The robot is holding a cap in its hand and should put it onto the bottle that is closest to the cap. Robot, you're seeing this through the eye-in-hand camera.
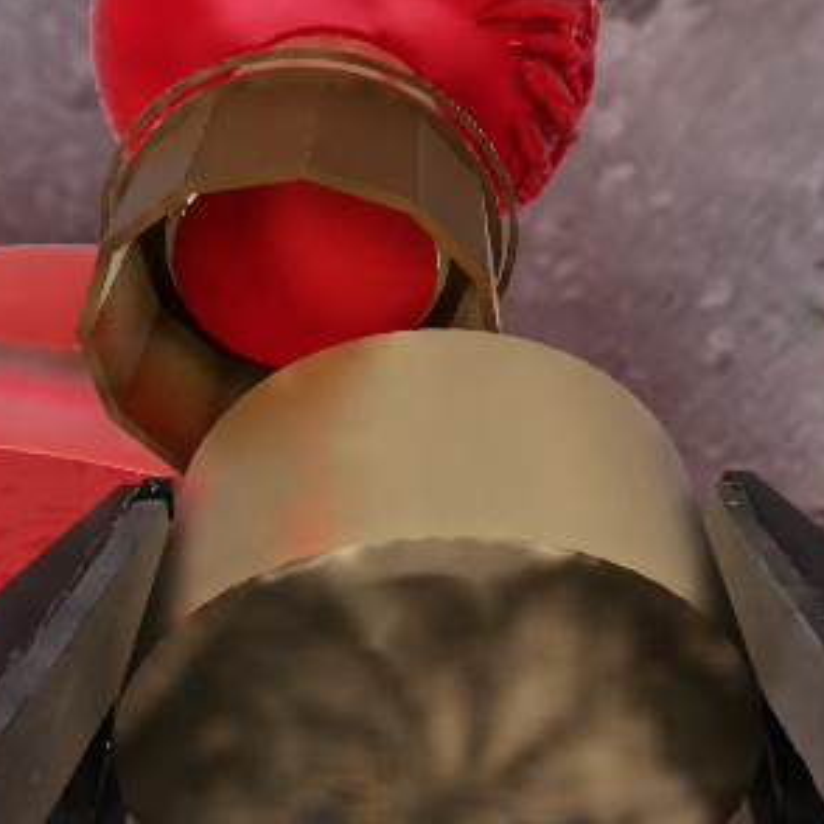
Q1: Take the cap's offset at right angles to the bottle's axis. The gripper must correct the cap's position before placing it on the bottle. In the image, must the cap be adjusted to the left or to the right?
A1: To the left
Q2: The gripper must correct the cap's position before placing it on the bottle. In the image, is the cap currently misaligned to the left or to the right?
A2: To the right
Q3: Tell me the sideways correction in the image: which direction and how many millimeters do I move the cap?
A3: Left, 15 mm
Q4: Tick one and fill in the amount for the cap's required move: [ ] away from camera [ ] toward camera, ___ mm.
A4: Toward camera, 10 mm
